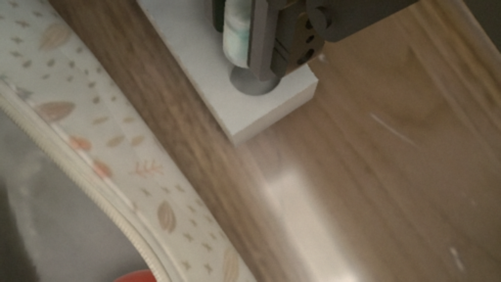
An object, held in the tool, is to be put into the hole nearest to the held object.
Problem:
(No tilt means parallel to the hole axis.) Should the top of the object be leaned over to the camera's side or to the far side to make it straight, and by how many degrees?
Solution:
To the camera's side, 16 degrees.
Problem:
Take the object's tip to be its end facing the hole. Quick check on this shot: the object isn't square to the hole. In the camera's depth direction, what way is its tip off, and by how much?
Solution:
Toward the camera, 16°
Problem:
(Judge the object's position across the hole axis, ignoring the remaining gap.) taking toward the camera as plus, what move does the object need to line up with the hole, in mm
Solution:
+5.0 mm
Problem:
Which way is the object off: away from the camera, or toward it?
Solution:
away
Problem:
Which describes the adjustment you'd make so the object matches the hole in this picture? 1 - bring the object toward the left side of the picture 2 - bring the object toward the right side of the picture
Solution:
2
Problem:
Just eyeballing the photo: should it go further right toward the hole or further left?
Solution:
It should go further right.
